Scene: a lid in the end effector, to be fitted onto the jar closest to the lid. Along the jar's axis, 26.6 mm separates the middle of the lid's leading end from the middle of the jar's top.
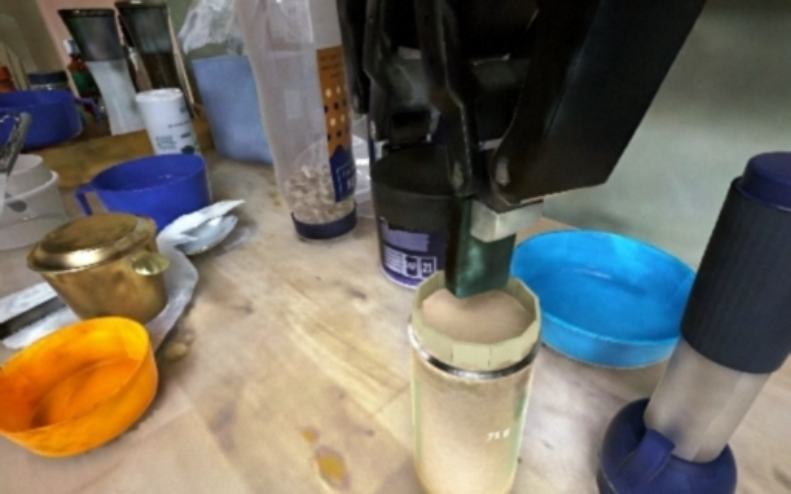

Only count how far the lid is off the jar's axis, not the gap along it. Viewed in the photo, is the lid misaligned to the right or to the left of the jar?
Left
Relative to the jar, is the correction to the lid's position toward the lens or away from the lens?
Toward the lens
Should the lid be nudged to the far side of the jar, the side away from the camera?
No
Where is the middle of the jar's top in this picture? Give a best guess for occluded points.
[475, 301]
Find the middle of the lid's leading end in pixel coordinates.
[438, 200]
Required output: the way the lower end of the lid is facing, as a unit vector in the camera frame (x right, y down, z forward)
[0.03, 0.85, 0.53]
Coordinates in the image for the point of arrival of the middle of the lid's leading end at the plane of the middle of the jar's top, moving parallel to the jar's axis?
[437, 260]
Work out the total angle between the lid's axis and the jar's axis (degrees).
0.4
